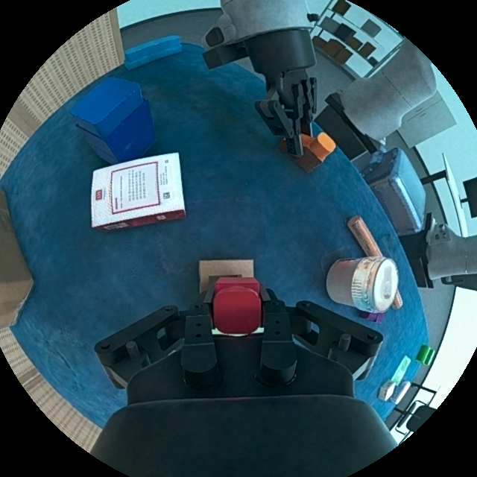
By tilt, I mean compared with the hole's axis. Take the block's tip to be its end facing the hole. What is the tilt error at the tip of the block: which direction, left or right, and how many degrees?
Right, 13°

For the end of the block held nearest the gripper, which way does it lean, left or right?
left

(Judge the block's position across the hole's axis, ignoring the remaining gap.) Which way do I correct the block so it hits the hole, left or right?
left

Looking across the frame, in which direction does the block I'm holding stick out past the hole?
To the right.
